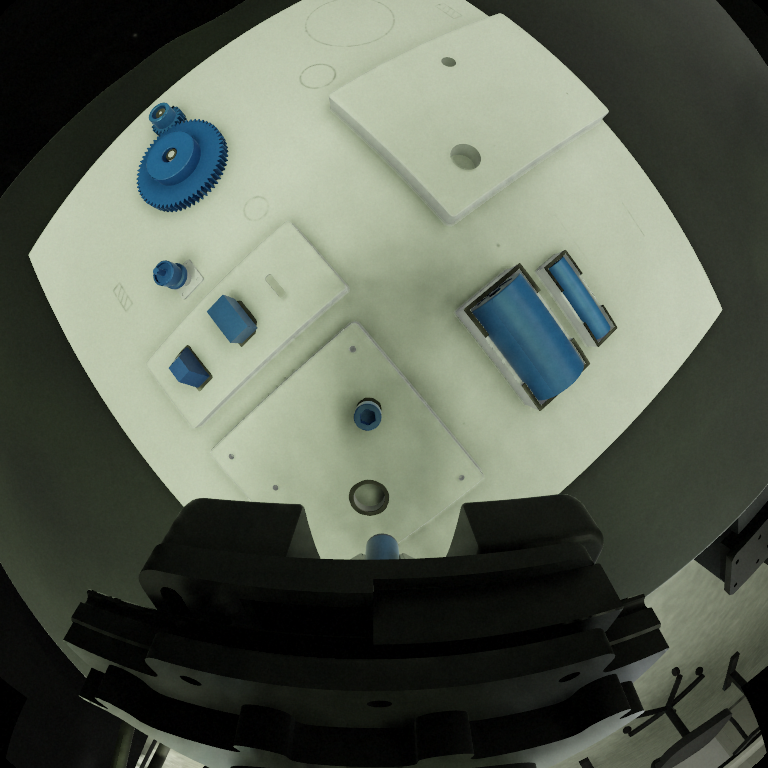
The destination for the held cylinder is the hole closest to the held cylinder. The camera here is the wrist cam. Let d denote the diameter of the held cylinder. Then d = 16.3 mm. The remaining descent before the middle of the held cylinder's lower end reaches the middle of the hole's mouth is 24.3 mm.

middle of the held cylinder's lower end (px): [382, 547]
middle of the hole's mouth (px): [369, 498]
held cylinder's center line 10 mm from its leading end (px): [382, 556]
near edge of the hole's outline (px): [369, 483]
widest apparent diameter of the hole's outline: 31 px
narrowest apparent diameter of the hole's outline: 28 px
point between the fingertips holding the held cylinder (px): [380, 561]
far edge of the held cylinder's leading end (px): [381, 561]
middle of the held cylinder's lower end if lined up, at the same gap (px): [368, 518]
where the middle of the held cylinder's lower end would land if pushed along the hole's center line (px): [381, 524]
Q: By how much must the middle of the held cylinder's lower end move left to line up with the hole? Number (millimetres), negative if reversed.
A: +7.2
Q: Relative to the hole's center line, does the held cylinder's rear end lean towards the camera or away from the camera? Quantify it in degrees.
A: 5 deg towards
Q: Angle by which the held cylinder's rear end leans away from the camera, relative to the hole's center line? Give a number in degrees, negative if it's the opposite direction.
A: -5
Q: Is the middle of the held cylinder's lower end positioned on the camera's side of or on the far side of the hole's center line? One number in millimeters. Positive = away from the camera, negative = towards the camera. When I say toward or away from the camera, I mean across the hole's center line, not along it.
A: +16.6
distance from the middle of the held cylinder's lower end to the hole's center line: 18.1 mm
